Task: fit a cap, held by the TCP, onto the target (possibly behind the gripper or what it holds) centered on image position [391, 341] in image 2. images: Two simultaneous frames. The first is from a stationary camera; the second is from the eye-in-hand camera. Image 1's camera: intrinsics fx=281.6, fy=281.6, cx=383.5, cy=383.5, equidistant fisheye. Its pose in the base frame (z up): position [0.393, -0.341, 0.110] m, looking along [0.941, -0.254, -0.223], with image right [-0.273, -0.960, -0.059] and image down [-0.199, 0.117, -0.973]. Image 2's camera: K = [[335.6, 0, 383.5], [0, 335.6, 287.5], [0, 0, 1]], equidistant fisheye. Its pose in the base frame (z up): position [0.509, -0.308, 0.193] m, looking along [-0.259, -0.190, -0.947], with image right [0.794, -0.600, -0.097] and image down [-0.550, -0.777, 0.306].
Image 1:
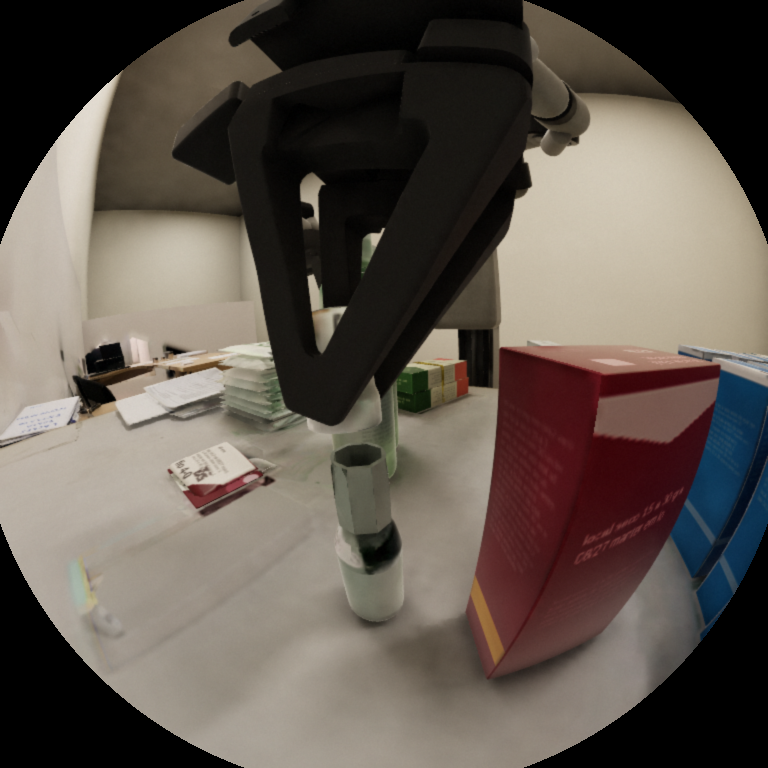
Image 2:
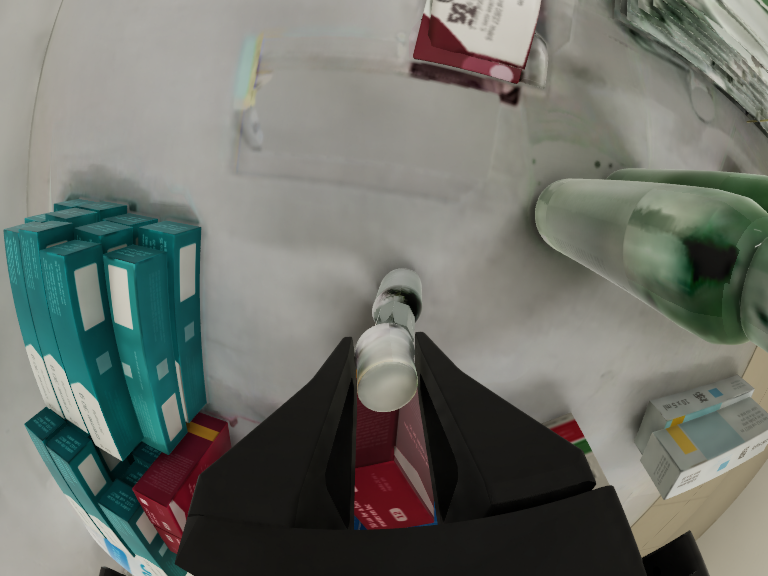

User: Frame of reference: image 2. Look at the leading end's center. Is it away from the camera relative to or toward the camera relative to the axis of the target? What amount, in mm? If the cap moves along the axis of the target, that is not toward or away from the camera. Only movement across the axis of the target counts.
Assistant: 1 mm toward
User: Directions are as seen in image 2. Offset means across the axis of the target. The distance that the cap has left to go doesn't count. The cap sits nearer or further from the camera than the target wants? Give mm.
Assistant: Nearer, 1 mm.
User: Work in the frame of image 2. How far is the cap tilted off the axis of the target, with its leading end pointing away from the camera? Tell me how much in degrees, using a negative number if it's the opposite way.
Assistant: 6
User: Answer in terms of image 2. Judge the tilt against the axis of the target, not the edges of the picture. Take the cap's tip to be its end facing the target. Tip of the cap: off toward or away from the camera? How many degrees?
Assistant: Away, 6°
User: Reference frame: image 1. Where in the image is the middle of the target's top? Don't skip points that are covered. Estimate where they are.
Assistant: [357, 454]
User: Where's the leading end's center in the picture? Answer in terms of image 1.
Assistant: [345, 424]
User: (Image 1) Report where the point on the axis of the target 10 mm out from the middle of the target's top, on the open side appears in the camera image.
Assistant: [354, 422]
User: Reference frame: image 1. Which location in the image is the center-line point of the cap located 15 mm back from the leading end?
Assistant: [338, 368]
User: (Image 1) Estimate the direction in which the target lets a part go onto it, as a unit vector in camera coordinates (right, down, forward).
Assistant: [0.06, 0.97, 0.22]
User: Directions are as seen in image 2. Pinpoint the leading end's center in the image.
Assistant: [383, 348]
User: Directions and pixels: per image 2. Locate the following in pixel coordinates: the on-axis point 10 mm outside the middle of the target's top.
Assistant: [389, 353]
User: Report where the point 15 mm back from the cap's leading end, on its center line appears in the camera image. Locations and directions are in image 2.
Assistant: [385, 366]
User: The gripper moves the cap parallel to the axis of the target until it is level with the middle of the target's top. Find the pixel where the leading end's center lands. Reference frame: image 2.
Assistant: [386, 337]
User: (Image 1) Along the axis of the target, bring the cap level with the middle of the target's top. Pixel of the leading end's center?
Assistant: [348, 457]
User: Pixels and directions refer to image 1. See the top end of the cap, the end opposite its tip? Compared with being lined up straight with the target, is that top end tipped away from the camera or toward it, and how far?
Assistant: Away from the camera, 9 degrees.
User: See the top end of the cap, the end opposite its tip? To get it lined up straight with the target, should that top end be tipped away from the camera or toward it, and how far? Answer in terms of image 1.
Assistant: Toward the camera, 9 degrees.
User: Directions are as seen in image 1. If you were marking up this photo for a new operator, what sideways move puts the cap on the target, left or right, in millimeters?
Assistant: Right, 3 mm
